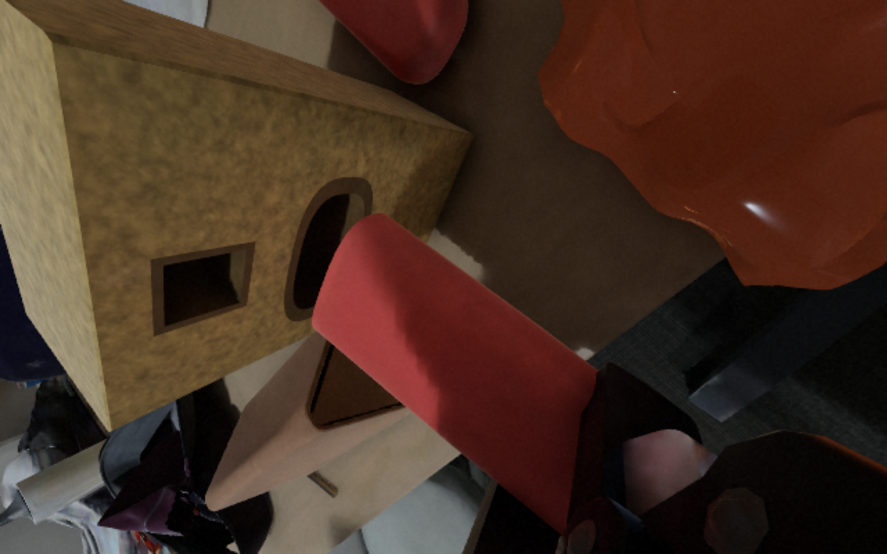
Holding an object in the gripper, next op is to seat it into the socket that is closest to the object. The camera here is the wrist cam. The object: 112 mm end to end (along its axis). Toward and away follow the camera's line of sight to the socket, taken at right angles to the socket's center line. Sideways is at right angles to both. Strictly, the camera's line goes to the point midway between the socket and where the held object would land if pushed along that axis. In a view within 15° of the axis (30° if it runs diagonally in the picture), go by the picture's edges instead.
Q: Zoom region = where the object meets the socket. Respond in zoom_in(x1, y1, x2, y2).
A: zoom_in(170, 50, 630, 510)
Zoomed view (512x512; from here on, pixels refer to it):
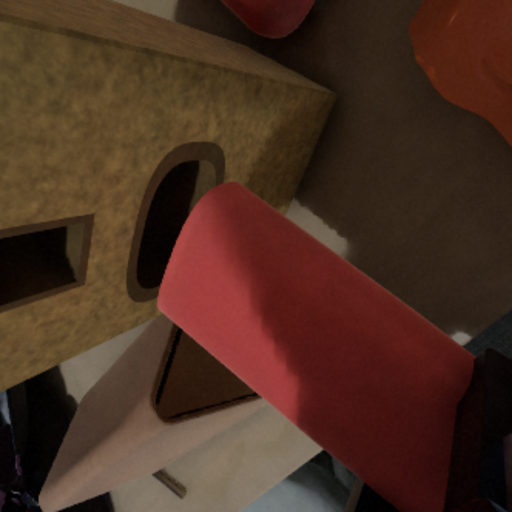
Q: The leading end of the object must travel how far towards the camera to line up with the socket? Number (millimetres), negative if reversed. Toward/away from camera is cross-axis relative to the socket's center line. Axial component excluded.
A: -4
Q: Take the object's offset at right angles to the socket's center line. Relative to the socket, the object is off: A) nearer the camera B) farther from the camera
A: A
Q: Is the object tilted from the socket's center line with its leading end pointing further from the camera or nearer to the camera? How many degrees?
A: 7° nearer
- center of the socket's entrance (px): [177, 228]
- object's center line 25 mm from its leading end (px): [275, 309]
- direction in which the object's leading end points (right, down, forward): [-0.79, -0.58, 0.18]
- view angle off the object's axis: 67°
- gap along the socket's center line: 12 mm
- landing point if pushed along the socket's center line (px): [167, 224]
